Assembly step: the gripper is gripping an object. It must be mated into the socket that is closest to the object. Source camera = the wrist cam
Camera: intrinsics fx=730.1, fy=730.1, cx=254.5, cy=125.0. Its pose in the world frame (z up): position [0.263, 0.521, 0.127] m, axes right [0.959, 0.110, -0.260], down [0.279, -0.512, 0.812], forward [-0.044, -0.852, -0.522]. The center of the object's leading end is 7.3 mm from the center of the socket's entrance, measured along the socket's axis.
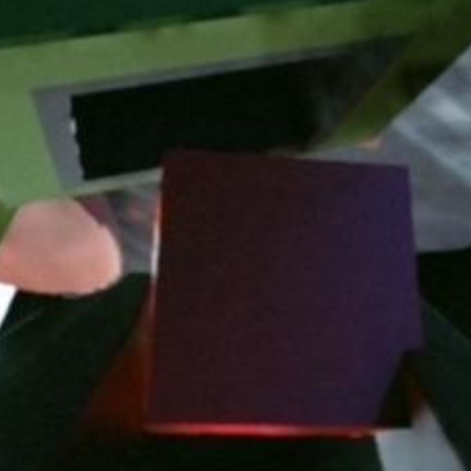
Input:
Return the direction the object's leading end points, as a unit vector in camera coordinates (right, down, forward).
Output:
[0.01, -0.91, 0.41]
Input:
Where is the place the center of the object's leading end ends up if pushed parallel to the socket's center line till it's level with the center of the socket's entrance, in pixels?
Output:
(255, 146)
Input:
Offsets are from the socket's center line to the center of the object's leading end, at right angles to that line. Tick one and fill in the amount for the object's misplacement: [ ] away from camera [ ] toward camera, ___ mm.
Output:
Away from camera, 15.0 mm
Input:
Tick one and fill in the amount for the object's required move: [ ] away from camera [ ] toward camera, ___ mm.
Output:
Toward camera, 15.0 mm
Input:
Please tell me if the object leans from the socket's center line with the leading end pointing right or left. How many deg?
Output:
13° right
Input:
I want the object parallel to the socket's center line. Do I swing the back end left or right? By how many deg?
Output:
13° right
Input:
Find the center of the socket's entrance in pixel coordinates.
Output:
(213, 123)
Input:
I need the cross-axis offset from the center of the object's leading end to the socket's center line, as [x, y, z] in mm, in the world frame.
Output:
[-5.1, 13.4, 6.3]
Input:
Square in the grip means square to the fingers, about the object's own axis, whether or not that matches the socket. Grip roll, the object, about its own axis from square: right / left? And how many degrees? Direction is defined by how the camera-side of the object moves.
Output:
10° right
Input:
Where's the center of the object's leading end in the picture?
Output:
(267, 196)
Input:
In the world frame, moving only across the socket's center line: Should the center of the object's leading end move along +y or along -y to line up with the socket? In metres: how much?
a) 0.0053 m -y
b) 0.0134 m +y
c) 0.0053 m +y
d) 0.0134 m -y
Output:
b
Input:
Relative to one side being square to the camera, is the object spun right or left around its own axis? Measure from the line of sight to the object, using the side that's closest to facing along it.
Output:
right
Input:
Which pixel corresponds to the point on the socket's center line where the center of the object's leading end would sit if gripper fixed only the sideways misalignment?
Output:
(226, 181)
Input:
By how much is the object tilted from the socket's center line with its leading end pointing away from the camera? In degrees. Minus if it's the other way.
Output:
8
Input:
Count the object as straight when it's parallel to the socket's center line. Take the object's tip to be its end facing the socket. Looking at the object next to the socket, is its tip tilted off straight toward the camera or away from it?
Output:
Its tip is tilted off away from the camera.
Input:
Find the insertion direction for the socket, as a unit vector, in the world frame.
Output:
[-0.49, 0.21, -0.85]
